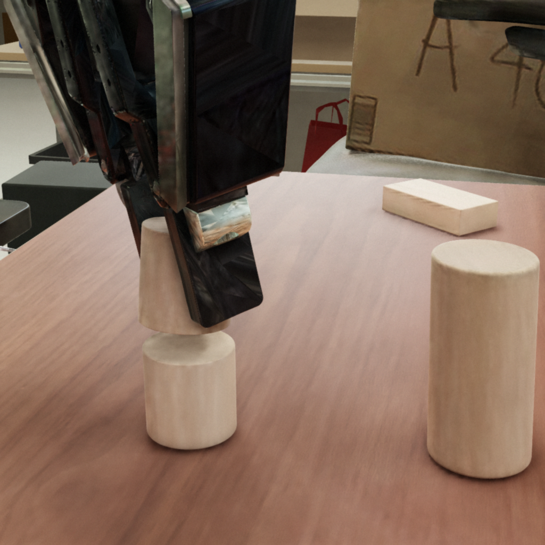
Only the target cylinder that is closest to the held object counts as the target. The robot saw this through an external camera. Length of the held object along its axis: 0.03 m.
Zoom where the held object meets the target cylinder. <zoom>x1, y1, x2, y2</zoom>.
<zoom>80, 260, 270, 450</zoom>
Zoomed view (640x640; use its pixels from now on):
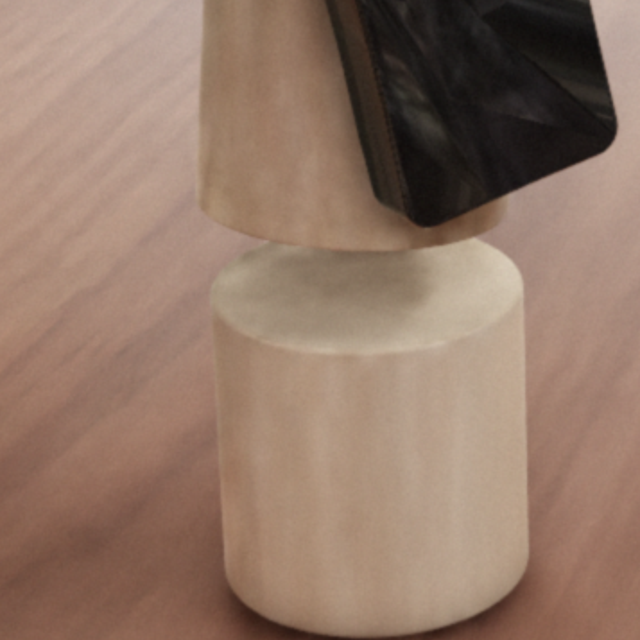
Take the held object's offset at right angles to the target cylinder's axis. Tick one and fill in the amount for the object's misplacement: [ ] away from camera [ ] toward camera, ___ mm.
Toward camera, 1 mm
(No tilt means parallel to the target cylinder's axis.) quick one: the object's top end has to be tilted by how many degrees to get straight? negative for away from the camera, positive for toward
+5.1°
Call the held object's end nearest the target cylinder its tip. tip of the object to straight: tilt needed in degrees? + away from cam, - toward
+5.1°
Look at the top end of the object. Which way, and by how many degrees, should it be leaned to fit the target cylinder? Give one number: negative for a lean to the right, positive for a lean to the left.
+4.1°
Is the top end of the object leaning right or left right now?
Right
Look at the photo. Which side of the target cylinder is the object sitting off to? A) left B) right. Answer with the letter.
A
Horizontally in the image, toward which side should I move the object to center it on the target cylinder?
The right.
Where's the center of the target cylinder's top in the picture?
[367, 282]
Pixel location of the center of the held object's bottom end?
[352, 202]
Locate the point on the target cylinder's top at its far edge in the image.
[364, 220]
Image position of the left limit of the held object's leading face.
[193, 197]
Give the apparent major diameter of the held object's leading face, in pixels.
313 px
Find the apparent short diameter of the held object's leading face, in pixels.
95 px
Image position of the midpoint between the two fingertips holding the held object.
[419, 132]
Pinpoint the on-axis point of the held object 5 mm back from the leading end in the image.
[354, 149]
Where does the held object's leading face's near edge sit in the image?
[354, 252]
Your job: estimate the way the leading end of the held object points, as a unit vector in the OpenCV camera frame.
[-0.06, 0.97, 0.25]
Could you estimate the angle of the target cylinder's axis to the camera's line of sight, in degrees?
65.7 degrees
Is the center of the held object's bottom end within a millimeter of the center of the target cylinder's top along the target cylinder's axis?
No
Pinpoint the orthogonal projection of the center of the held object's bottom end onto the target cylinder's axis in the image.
[364, 197]
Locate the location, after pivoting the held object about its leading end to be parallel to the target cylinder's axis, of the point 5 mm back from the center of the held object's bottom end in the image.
[350, 151]
